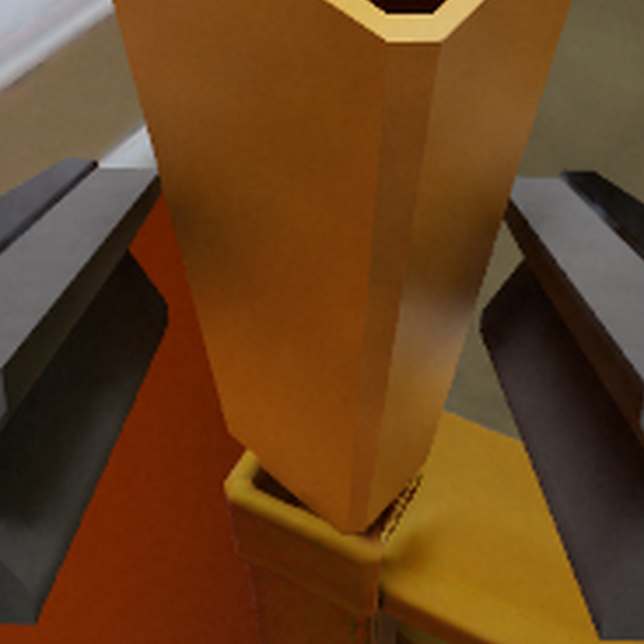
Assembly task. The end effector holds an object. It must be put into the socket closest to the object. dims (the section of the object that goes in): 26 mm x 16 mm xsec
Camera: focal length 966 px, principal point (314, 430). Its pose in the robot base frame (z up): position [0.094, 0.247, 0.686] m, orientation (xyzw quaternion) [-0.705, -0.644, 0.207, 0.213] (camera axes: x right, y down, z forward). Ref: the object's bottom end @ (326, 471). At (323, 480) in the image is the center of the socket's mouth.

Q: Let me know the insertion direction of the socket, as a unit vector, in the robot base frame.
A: [0.00, 0.00, -1.00]
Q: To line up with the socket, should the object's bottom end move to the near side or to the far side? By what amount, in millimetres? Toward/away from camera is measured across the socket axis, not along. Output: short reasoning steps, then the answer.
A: Lower end at (326, 471), socket at (323, 480)
Gap along the axis ≈ 4.0 mm
Pushed straight in, it lands at (326, 481)
Its miss has a component of 1.5 px to the near side
Scale that way ≈ 4.1 px/mm
Offset = 1.5 / 4.1 = 0.4 mm
Answer: 0.4 mm to the far side
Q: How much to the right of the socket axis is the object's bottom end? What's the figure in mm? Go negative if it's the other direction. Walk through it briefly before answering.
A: Lower end at (326, 471), socket at (323, 480)
Gap along the axis ≈ 4.0 mm
Pushed straight in, it lands at (326, 481)
Its miss has a component of 2.3 px right
Scale that way ≈ 4.81 px/mm
Offset = 2.3 / 4.81 = 0.5 mm
Answer: +0.5
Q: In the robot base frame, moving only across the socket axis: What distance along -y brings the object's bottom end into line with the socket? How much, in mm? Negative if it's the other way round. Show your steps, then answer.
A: Move right ≈ -0.5 mm, along [0.08, 1.00, 0.00]
Move to the far side ≈ 0.4 mm, along [-1.00, 0.08, 0.00]
y: -0.5 × 1.0 + 0.4 × 0.08 = -0.5 mm
Answer: +0.5
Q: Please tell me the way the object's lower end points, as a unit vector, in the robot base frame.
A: [-0.25, 0.01, -0.97]
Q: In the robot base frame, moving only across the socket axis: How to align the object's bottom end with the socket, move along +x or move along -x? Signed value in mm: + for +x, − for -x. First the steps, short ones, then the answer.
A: Move right ≈ -0.5 mm, along [0.08, 1.00, 0.00]
Move to the far side ≈ 0.4 mm, along [-1.00, 0.08, 0.00]
x: -0.5 × 0.08 + 0.4 × -1.0 = -0.4 mm
Answer: -0.4
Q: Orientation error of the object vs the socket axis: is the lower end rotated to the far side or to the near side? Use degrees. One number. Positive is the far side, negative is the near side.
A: +14
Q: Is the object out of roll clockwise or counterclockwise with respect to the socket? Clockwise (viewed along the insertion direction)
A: Clockwise
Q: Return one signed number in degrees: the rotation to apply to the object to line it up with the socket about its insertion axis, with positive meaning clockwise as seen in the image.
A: -13
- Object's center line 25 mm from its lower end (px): (326, 428)
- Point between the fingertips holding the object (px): (326, 249)
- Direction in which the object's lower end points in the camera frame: [0.01, 0.35, 0.94]
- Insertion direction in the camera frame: [0.02, 0.57, 0.82]
